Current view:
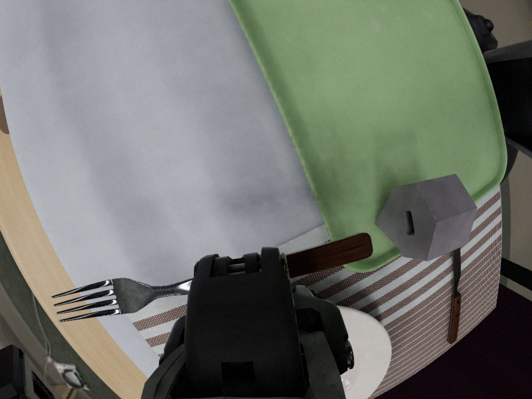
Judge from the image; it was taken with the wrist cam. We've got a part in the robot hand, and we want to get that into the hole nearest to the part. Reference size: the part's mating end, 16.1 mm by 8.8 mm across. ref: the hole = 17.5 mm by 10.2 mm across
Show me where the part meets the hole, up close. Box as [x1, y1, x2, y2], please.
[300, 150, 510, 360]
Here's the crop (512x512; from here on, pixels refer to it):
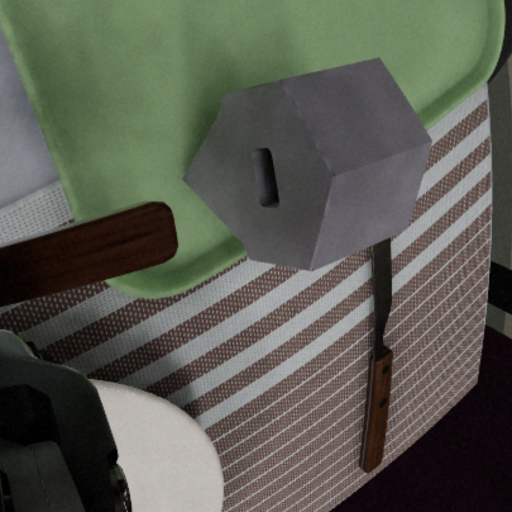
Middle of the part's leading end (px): (169, 226)
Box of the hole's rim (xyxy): [251, 147, 279, 207]
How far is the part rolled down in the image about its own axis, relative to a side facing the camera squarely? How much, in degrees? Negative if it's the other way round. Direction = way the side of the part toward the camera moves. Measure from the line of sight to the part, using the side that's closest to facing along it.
+12
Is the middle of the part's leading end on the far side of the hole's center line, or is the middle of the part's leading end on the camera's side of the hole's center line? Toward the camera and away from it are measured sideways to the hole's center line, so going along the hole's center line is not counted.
Camera's side
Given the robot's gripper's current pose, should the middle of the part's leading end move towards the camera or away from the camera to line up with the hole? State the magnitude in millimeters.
6 mm away
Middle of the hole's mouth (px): (265, 178)
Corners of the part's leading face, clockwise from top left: (158, 200), (172, 201), (181, 253), (167, 249)
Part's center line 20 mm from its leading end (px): (100, 247)
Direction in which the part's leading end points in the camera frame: [0.97, -0.21, 0.10]
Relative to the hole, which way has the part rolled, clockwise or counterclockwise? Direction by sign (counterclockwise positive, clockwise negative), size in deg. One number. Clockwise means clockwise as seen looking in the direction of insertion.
0
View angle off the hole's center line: 54 deg
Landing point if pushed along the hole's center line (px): (281, 192)
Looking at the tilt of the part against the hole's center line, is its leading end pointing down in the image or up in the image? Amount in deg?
1 deg up
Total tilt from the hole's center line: 1 deg
